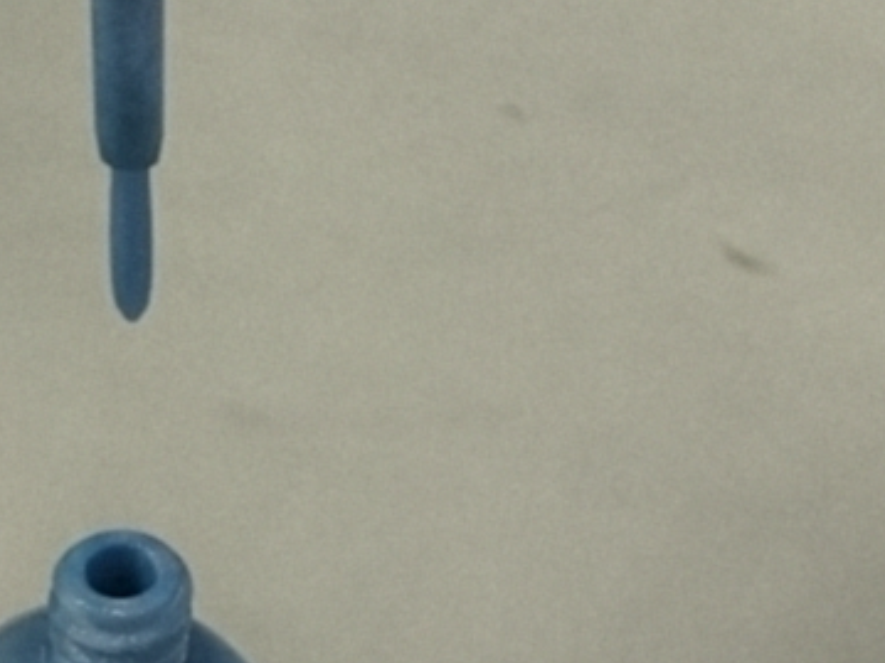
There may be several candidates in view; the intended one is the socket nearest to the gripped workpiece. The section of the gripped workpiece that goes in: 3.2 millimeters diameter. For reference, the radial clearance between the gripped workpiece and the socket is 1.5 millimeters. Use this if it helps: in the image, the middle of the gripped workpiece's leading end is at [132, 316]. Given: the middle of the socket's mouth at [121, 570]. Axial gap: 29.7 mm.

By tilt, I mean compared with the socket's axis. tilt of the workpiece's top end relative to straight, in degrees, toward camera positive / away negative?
-3°
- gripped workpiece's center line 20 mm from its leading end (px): [128, 70]
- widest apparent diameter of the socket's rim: 72 px
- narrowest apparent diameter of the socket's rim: 51 px
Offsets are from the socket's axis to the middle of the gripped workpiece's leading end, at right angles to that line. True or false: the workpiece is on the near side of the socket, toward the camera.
True
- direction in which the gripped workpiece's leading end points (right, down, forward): [-0.11, 0.76, 0.64]
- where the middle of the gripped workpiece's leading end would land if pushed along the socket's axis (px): [127, 585]
